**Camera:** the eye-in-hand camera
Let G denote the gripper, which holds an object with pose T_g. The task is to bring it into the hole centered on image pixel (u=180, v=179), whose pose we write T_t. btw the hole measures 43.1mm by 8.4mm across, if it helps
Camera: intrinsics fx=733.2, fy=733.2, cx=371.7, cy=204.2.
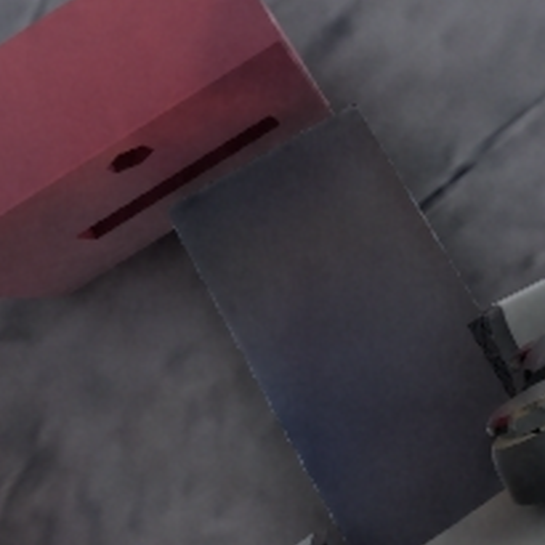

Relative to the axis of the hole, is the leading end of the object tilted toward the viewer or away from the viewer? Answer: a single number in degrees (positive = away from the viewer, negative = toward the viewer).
-1
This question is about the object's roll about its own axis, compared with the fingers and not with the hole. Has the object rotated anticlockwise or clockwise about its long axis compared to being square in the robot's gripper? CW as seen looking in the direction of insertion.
Clockwise
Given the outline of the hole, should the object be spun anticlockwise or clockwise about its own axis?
Anticlockwise
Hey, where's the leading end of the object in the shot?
(261, 155)
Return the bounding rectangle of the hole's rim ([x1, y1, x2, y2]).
[73, 113, 281, 240]
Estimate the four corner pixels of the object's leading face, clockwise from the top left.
(162, 207), (351, 97), (355, 106), (174, 211)
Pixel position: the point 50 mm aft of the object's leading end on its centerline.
(390, 385)
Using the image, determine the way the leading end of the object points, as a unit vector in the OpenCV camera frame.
[-0.50, -0.85, 0.14]
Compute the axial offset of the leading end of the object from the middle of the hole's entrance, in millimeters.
3.1 mm
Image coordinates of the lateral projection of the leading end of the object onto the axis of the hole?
(187, 193)
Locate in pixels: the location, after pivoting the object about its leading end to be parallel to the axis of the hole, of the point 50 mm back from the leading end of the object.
(395, 383)
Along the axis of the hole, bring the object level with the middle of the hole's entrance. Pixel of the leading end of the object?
(253, 142)
